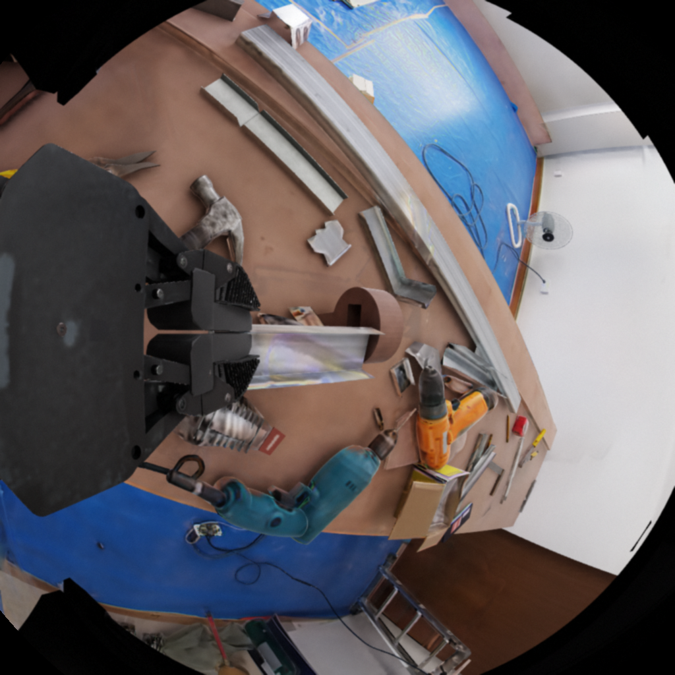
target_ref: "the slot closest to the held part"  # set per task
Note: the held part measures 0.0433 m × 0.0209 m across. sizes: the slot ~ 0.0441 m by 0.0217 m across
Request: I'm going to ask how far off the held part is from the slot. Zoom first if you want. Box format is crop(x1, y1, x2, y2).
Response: crop(190, 250, 390, 450)
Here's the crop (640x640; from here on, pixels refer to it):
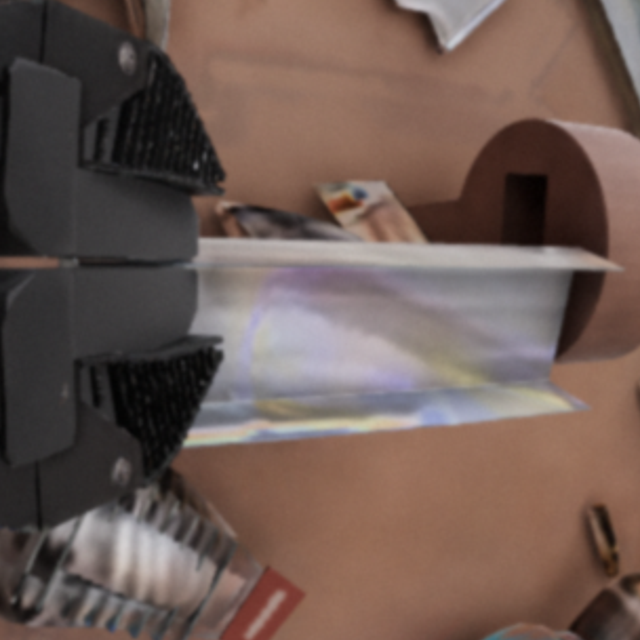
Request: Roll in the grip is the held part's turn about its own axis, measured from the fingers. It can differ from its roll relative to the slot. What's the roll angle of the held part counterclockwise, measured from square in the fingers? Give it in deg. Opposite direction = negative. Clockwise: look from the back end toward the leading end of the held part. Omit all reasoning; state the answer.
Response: -18
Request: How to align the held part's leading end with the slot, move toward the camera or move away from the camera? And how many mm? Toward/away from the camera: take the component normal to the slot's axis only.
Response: away, 32 mm
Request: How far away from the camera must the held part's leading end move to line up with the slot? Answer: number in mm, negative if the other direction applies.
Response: 32
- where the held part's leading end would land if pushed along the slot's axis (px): [588, 327]
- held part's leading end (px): [584, 327]
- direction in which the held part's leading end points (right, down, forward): [0.81, 0.00, 0.58]
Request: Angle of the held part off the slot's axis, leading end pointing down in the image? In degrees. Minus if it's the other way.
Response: 0
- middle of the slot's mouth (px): [521, 242]
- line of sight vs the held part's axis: 48°
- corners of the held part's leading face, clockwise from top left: [577, 246], [624, 268], [590, 409], [547, 381]
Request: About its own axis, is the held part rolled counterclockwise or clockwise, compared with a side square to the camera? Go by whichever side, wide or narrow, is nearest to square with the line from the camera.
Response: clockwise
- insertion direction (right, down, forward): [0.82, 0.00, 0.58]
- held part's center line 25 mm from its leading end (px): [517, 330]
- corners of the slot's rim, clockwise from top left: [505, 172], [547, 174], [538, 315], [497, 306]
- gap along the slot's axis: 2 mm
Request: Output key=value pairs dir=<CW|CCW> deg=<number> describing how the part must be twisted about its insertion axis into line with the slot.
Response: dir=CCW deg=12
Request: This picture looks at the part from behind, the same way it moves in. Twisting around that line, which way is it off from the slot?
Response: Clockwise.
